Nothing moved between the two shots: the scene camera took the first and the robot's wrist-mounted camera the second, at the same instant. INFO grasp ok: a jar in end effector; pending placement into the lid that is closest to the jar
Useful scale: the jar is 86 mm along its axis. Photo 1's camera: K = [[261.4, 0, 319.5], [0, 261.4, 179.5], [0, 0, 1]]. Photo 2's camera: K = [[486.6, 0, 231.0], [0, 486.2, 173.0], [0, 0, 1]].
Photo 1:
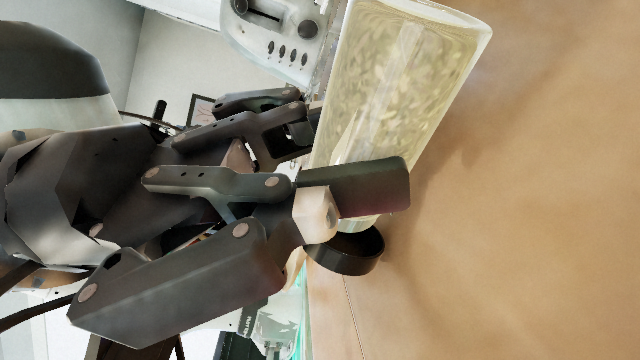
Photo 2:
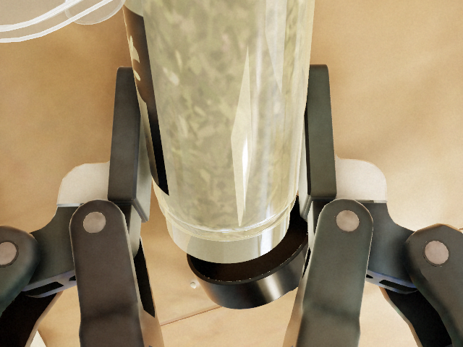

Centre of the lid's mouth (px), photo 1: (345,228)
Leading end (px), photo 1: (342,201)
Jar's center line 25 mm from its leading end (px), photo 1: (357,164)
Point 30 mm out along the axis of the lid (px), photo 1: (366,178)
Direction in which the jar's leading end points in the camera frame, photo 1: [-0.21, 0.71, 0.67]
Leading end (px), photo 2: (227,215)
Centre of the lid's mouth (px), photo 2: (248,232)
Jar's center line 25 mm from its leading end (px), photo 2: (225,151)
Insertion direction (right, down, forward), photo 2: [0.35, 0.78, 0.52]
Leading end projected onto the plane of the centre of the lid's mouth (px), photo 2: (243,246)
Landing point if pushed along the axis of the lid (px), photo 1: (333,223)
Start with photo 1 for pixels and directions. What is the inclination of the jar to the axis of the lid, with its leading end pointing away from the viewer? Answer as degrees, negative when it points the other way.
+20
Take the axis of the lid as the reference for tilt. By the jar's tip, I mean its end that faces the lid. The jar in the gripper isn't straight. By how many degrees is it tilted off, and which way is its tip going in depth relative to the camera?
20°, tip away from the camera
